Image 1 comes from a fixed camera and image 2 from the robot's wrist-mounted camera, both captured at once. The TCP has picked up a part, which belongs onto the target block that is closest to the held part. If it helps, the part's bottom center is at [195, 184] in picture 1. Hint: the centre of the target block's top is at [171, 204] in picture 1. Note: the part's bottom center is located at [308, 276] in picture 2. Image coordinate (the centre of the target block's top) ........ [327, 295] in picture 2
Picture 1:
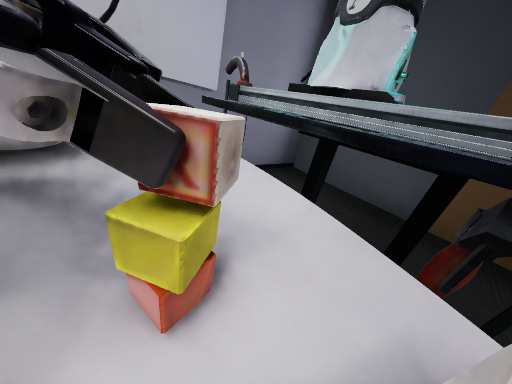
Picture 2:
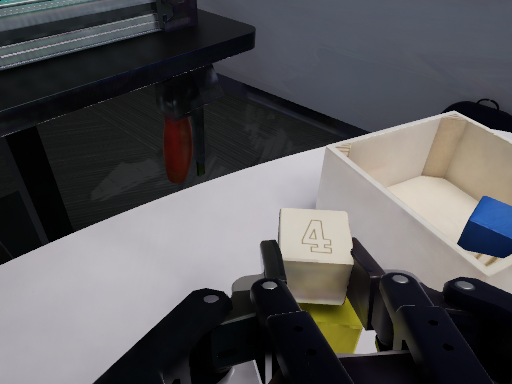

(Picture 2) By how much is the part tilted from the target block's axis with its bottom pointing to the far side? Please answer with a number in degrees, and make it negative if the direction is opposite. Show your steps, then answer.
Bottom at [308, 276]
20 mm back along its center line: [313, 246]
If it were straight, that would be at [313, 245]
The difference has a component of 1.7 px to the near side
At about 1.67 px/mm, that's 1.7 / 1.67 = 1.0 mm
Its top leans asin(1.0 / 20) = 3° that way, so its bottom points to the far side
=> 3
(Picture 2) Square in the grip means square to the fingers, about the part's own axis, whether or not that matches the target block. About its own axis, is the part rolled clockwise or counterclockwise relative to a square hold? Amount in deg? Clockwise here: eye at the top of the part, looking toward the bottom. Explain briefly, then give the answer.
Across its bottom, its midline runs from [276, 274] to [340, 278]
Square in the fingers, that would run from [276, 277] to [340, 274]
So it's rolled about 7° clockwise
=> clockwise, 7°
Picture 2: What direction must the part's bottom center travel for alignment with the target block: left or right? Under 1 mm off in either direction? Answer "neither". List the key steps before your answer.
Bottom at [308, 276], target block at [327, 295]
Gap along the axis ≈ 6.6 mm
Pushed straight on, it lands at [306, 285]
Its miss has a component of 22.1 px left
Scale that way ≈ 2.21 px/mm
Offset = 22.1 / 2.21 = 10.0 mm
=> right
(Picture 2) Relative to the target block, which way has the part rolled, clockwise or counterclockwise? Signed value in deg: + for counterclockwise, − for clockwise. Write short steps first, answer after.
Across its bottom, its midline runs from [276, 274] to [340, 278]
Matched to the target block, that would run from [276, 272] to [341, 280]
So it's rolled about 4° counterclockwise
=> 4
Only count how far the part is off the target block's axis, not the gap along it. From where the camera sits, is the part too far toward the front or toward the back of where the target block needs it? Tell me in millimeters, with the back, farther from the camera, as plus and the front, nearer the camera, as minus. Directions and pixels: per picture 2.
+2.9 mm
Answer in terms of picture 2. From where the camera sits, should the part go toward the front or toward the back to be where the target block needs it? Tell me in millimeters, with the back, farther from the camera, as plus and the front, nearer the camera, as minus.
-2.9 mm
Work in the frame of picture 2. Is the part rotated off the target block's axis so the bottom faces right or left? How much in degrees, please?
0°
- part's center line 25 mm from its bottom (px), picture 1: [196, 121]
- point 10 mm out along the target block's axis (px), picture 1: [171, 181]
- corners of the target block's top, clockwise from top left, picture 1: [100, 211], [165, 181], [223, 199], [182, 241]
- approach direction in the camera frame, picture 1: [-0.20, 0.88, 0.44]
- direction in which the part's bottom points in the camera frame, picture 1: [-0.15, 0.89, 0.42]
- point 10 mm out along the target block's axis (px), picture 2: [330, 281]
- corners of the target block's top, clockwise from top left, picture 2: [296, 266], [358, 273], [363, 329], [292, 319]
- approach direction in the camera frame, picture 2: [-0.03, 0.79, 0.61]
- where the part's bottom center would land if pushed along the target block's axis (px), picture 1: [194, 197]
